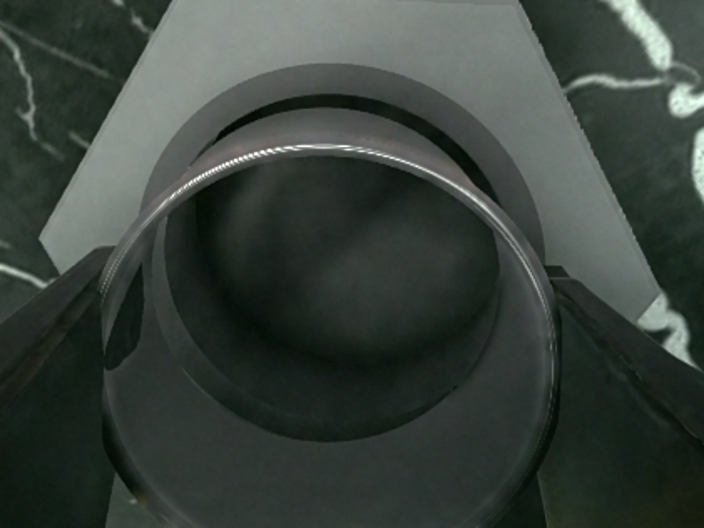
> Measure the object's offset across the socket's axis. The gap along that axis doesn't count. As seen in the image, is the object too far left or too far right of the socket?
Too far left

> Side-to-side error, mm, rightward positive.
-0.6 mm

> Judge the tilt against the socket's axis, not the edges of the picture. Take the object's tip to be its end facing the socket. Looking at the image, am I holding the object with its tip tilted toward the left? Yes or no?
Yes

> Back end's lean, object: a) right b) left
a

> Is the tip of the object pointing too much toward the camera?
No

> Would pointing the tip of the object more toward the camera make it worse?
No
